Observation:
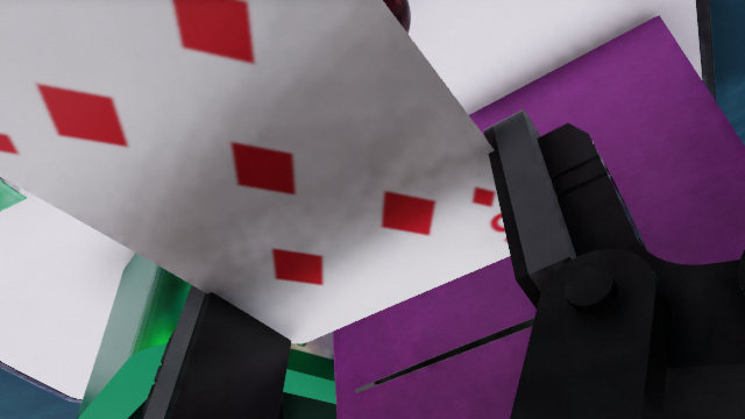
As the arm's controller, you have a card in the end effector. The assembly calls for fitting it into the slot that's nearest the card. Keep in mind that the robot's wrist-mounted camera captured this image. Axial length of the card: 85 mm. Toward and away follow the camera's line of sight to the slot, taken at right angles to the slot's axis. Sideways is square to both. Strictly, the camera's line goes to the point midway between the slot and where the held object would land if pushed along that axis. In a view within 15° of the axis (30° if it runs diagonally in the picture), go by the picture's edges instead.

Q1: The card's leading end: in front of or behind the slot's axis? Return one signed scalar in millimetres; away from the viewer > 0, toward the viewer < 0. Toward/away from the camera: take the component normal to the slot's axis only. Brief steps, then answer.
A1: Leading end at [415, 295], slot at [473, 344]
Gap along the axis ≈ 39.9 mm
Pushed straight in, it lands at [505, 370]
Its miss has a component of 40.6 px toward the viewer
Scale that way ≈ 3.75 px/mm
Offset = 40.6 / 3.75 = 10.8 mm
Final answer: -10.8
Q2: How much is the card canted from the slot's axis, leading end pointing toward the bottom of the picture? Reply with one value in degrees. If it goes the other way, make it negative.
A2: 0
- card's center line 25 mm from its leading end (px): [337, 231]
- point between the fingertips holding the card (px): [375, 246]
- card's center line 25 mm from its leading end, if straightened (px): [337, 229]
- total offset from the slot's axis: 10.8 mm
